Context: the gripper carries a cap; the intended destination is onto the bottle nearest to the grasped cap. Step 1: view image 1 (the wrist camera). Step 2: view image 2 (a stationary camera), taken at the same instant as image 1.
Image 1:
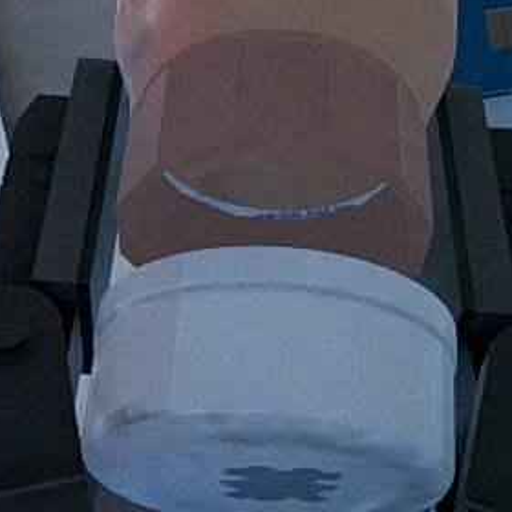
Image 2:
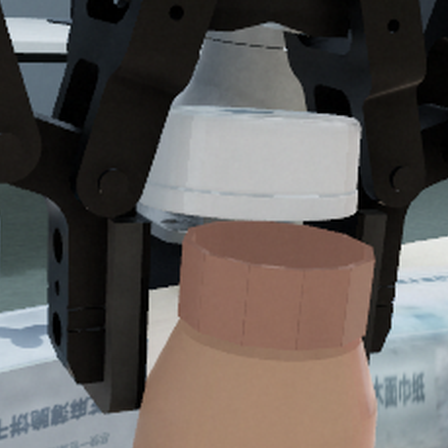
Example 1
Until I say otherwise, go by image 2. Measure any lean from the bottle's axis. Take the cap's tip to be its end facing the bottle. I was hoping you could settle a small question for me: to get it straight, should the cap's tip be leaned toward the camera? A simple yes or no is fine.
No
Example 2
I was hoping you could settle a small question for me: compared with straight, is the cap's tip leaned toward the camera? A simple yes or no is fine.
Yes
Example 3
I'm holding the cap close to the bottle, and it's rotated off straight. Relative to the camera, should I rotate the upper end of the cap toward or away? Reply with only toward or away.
toward
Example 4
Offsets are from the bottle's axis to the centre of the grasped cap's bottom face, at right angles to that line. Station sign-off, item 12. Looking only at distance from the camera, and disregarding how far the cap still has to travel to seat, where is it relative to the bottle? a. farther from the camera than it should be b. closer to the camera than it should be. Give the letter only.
a
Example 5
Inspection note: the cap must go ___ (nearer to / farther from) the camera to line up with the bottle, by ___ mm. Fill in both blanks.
Nearer to, 9 mm
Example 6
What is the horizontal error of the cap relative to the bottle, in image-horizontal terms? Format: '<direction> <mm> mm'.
left 6 mm
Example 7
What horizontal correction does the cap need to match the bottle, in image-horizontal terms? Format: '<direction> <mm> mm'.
right 6 mm
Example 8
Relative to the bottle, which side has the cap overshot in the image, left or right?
Left
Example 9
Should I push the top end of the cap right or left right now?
Right
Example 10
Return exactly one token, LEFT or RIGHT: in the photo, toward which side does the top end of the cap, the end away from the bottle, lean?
LEFT
